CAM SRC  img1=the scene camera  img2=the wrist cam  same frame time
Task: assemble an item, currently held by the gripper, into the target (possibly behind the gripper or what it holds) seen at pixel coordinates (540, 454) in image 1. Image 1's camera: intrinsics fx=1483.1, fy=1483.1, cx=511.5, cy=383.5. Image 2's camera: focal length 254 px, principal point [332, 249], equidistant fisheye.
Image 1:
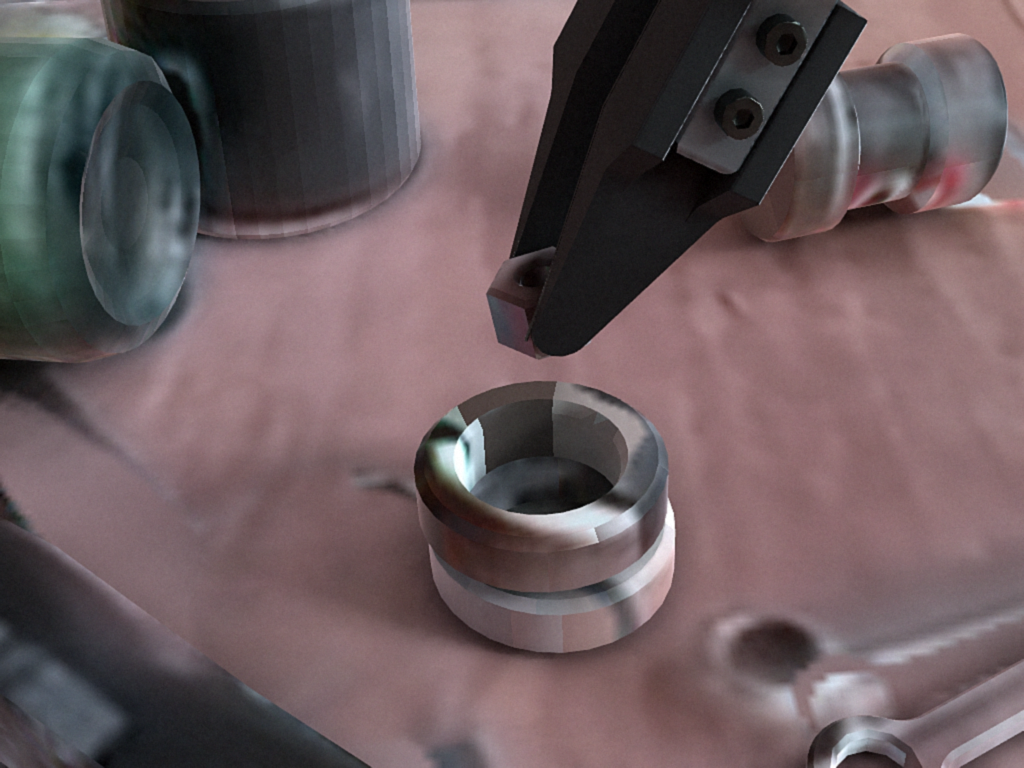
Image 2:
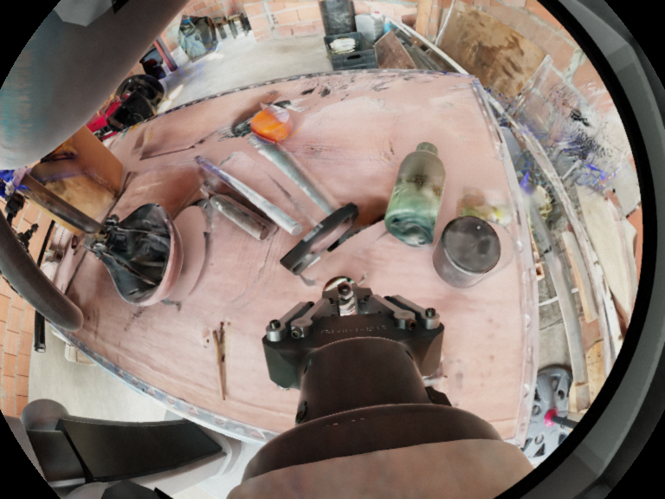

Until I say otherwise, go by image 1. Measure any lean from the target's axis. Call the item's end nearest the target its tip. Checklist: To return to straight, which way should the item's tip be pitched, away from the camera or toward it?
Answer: The tip should be pitched 4° away from the camera.
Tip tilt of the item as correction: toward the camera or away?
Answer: As correction, the tip should be tilted 4° away from the camera.
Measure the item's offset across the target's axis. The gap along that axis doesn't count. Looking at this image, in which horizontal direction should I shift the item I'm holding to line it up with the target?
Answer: To the left.
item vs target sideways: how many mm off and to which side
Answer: 2.3 mm, right
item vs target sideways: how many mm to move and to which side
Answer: 2.3 mm, left
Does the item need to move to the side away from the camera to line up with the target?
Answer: No
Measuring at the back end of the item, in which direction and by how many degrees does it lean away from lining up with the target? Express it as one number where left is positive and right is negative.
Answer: +9°
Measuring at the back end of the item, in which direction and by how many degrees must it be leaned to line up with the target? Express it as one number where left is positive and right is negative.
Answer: -9°
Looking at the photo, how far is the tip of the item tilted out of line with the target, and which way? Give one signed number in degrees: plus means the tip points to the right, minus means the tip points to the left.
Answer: 9°
